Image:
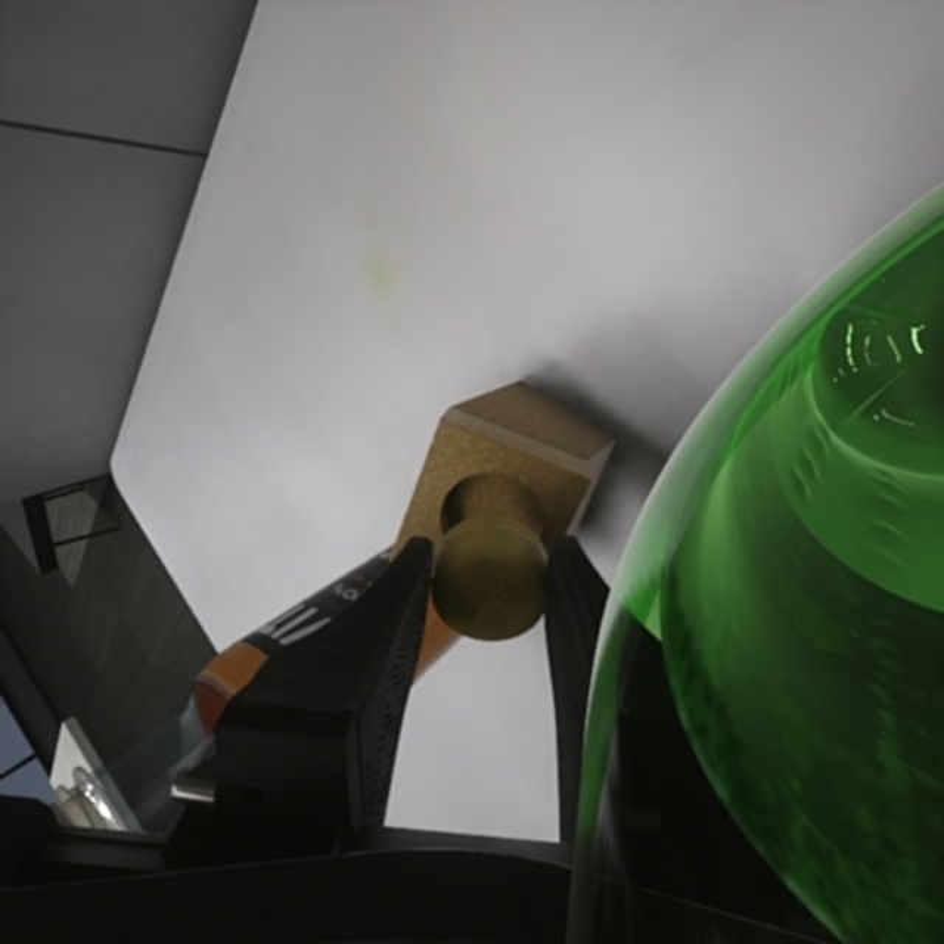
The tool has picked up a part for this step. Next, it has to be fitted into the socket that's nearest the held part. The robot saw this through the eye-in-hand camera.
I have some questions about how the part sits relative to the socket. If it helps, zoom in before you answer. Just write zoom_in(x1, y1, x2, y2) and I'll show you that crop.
zoom_in(390, 420, 610, 640)
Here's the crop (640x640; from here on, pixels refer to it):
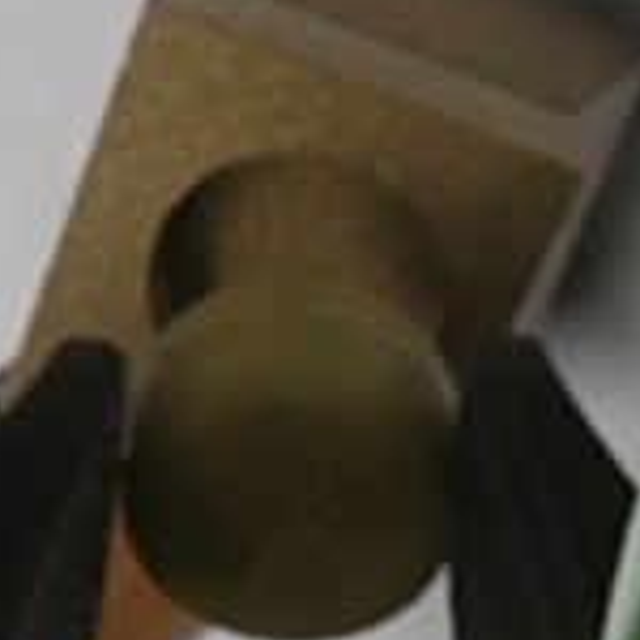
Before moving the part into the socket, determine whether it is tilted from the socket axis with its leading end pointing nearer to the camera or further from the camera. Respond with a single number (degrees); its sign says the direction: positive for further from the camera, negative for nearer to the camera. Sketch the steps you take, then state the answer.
If it were straight, the part would be seen about 29° from end-on
It's seen about 38° from end-on
Its tail end leans 38 - 29 = 9° further from the camera, so its leading end points nearer to the camera
So: -9
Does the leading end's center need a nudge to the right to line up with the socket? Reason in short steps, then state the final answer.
Leading end at (294, 410), socket at (294, 293)
Gap along the axis ≈ 27.8 mm
Pushed straight in, it lands at (313, 294)
Its miss has a component of 19.3 px to the right
Scale that way ≈ 8.65 px/mm
Offset = 19.3 / 8.65 = 2.2 mm
So: No
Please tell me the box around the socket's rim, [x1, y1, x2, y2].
[146, 150, 444, 427]
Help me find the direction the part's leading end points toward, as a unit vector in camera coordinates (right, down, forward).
[0.07, -0.47, 0.88]
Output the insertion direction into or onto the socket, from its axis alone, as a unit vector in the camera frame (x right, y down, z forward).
[0.12, -0.32, 0.94]
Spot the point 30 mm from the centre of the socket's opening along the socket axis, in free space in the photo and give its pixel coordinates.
(269, 419)
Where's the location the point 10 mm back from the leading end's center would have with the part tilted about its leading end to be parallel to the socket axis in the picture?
(285, 463)
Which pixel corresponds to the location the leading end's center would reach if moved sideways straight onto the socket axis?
(271, 408)
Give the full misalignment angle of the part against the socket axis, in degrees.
10
